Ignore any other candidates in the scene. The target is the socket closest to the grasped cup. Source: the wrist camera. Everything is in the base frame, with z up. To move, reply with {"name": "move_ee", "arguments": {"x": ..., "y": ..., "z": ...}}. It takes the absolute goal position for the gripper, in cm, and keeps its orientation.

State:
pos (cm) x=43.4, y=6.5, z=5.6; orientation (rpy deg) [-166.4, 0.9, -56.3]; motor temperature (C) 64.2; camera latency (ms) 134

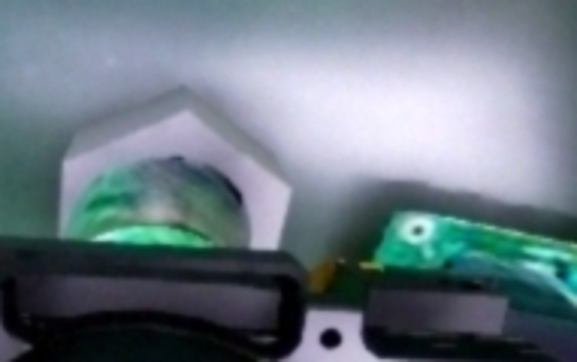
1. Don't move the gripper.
{"name": "move_ee", "arguments": {"x": 43.4, "y": 6.5, "z": 5.6}}

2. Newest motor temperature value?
64.2 C
